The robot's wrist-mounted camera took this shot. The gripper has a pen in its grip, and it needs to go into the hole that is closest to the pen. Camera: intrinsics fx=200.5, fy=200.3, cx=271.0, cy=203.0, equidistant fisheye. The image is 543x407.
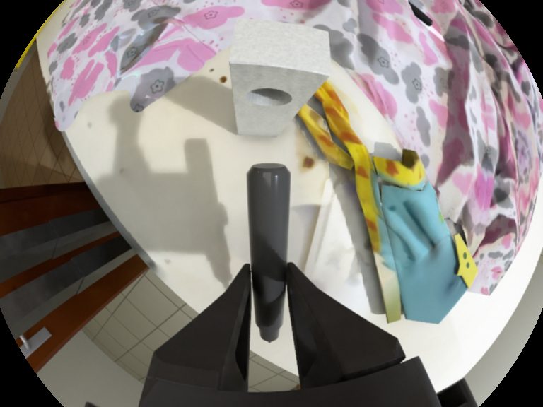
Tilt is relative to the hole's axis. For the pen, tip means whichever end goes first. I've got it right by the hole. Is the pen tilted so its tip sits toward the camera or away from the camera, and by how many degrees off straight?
Tip toward the camera, 13.4°
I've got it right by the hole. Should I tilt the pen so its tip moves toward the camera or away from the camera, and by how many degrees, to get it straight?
Tip away from the camera, 13.4°
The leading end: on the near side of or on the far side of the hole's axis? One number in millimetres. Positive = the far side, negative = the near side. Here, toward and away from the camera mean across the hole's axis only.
0
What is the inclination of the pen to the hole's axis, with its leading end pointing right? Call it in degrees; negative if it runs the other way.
-3.2
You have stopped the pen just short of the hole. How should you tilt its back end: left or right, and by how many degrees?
Left, 3.2°
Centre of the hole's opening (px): (268, 98)
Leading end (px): (268, 165)
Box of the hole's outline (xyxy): [245, 88, 291, 105]
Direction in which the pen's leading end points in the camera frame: [0.00, -0.94, -0.35]
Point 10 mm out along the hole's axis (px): (267, 118)
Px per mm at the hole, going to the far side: 0.9
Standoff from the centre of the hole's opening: 31 mm
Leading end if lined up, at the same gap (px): (264, 165)
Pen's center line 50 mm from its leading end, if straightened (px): (263, 274)
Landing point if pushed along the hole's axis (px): (272, 98)
